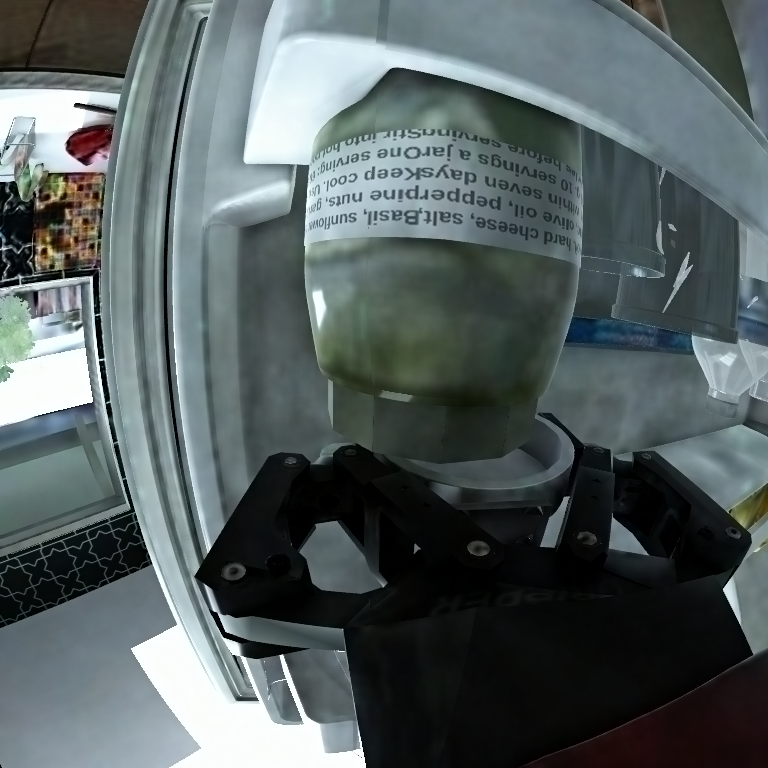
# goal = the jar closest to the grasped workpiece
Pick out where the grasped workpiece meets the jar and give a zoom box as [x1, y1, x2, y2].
[200, 300, 640, 740]
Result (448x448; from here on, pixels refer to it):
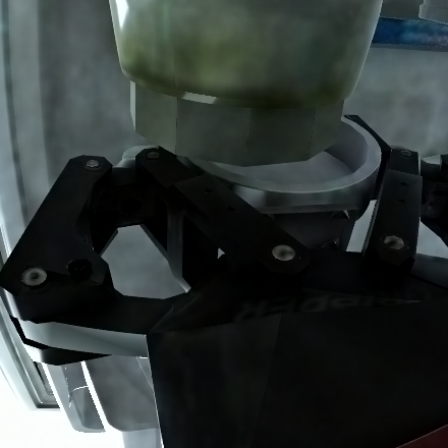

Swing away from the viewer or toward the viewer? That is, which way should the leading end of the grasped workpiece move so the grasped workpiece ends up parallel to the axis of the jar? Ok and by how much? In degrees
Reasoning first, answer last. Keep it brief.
Leading end at x=279, y=134
10 mm back along its center line: x=275, y=159
If it were straight, that would be at x=275, y=159
The difference has a component of 0.2 px away from the viewer
At about 1.22 px/mm, that's 0.2 / 1.22 = 0.2 mm
Its rear end leans asin(0.2 / 10) = 1° that way, so its leading end points toward the viewer
Answer: 1 degree away

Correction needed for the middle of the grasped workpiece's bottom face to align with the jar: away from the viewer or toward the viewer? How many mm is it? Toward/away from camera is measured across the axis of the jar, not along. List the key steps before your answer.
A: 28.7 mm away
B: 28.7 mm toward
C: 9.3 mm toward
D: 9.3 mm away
Leading end at x=279, y=134, jar at x=234, y=118
Gap along the axis ≈ 7.8 mm
Pushed straight on, it lands at x=282, y=113
Its miss has a component of 9.6 px away from the viewer
Scale that way ≈ 1.03 px/mm
Offset = 9.6 / 1.03 = 9.3 mm
Answer: C

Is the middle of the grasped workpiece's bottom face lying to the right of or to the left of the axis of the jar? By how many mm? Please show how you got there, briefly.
Leading end at x=279, y=134, jar at x=234, y=118
Gap along the axis ≈ 7.8 mm
Pushed straight on, it lands at x=282, y=113
Its miss has a component of 47.0 px to the right
Scale that way ≈ 2.94 px/mm
Offset = 47.0 / 2.94 = 16.0 mm
Answer: 16.0 mm right

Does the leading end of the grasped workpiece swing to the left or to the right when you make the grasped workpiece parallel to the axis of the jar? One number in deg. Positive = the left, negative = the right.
-1
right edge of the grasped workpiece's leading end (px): x=379, y=143
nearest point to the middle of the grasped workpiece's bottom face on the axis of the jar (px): x=231, y=139
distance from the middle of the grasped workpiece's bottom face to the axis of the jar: 18.5 mm
